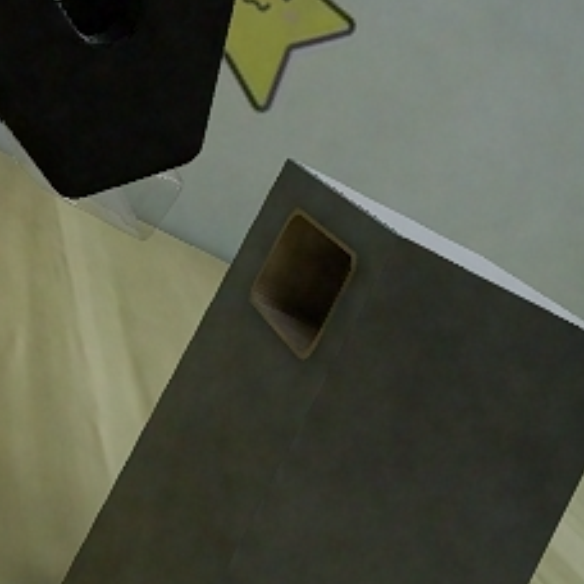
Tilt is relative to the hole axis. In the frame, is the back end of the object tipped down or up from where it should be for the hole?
up
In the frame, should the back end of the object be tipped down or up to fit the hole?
down
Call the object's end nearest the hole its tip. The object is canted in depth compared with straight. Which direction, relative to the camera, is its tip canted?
Away from the camera
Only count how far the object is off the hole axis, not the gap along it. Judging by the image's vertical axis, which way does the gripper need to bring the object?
Down
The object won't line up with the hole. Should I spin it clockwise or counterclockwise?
Spin it 7.8° counterclockwise.
